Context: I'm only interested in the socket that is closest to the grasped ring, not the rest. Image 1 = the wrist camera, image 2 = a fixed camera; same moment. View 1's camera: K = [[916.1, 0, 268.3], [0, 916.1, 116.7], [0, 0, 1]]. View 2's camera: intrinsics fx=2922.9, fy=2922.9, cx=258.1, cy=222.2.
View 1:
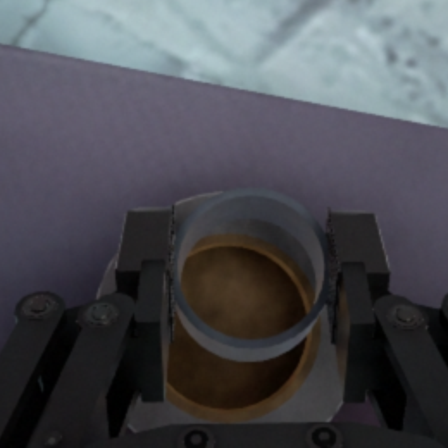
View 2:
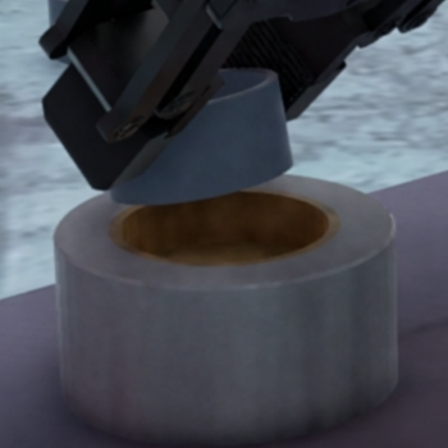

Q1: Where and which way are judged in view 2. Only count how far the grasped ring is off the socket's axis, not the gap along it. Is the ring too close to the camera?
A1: No.

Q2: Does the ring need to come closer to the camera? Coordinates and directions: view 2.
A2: Yes.

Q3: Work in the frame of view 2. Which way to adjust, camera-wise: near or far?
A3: Near.

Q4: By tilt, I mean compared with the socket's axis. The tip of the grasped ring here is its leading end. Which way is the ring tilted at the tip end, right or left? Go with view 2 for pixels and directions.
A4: Right

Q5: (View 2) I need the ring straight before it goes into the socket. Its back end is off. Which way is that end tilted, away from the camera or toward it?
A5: Away from the camera.

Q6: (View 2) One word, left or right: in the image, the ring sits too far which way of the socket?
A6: left
